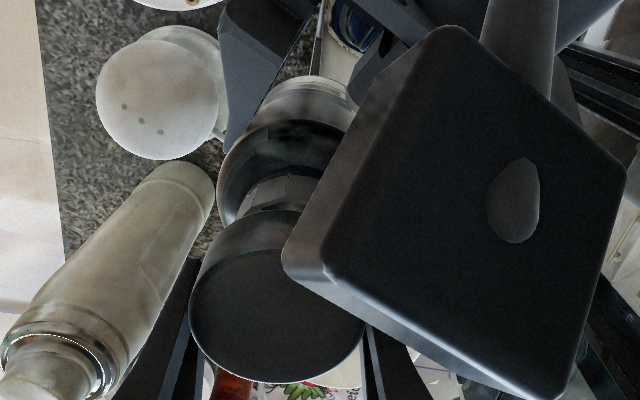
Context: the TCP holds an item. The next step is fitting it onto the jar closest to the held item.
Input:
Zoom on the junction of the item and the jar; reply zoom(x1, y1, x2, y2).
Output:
zoom(140, 120, 420, 400)
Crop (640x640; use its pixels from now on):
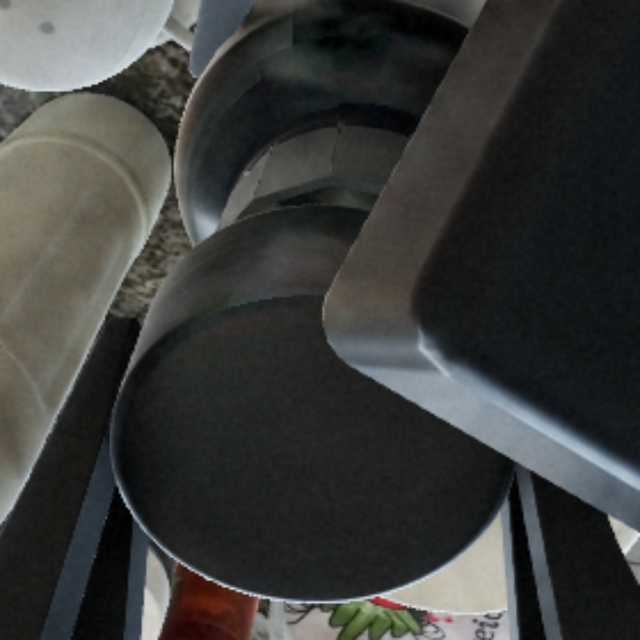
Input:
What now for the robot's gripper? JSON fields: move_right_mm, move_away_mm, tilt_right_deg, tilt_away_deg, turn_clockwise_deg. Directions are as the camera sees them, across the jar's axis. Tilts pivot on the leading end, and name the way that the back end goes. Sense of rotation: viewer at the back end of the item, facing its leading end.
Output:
{"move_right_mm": 2.0, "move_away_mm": -1.8, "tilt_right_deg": -3, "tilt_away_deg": 1, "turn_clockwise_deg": 0}
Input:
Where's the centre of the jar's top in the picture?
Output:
(347, 309)
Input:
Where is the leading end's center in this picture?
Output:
(325, 356)
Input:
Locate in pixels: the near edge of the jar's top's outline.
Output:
(368, 180)
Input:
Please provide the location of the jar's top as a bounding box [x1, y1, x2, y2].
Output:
[199, 180, 493, 422]
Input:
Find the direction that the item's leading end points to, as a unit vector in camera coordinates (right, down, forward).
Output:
[-0.03, -0.46, 0.89]
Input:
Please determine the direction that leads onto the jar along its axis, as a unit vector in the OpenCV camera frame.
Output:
[0.03, -0.47, 0.88]
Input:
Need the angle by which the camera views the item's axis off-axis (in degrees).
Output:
37
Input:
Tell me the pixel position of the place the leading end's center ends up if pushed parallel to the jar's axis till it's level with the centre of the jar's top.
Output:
(331, 317)
